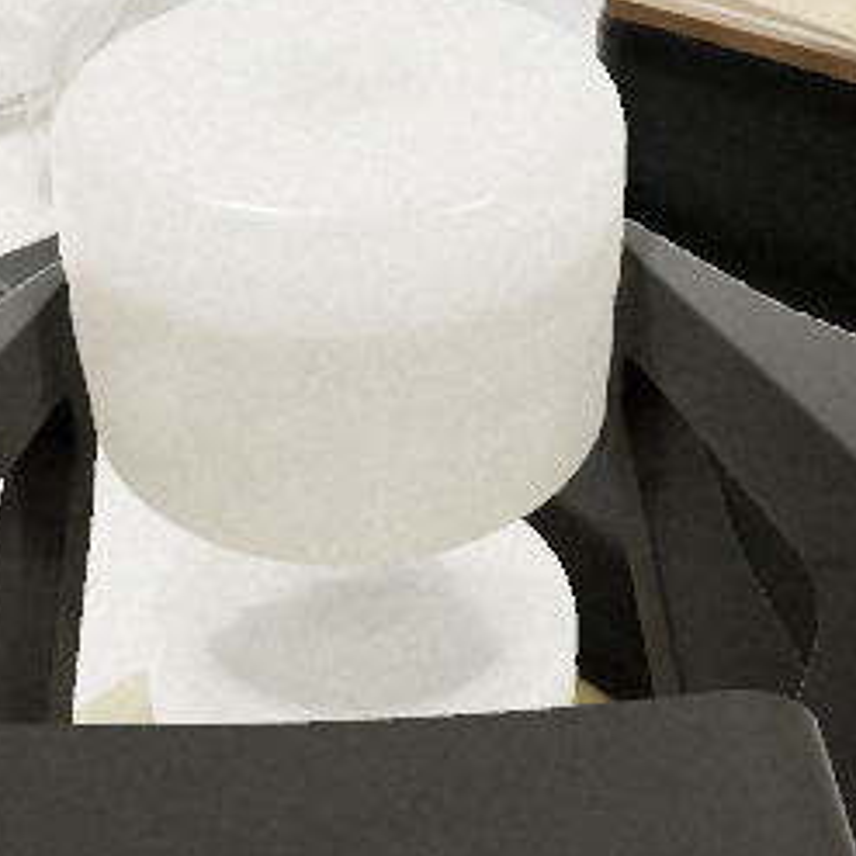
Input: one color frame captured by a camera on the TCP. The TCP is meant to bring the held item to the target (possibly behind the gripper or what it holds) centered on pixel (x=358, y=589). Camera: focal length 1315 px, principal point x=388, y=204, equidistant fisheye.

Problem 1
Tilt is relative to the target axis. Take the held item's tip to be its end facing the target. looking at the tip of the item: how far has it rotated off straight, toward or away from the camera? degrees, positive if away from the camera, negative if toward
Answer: +6.5°

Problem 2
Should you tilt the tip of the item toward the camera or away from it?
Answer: toward

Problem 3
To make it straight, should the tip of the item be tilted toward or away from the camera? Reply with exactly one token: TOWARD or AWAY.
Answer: TOWARD

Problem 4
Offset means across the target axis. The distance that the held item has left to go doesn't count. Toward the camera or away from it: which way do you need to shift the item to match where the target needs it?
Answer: Away

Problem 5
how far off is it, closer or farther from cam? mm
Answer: closer, 2.6 mm

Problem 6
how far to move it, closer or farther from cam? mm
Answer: farther, 2.6 mm
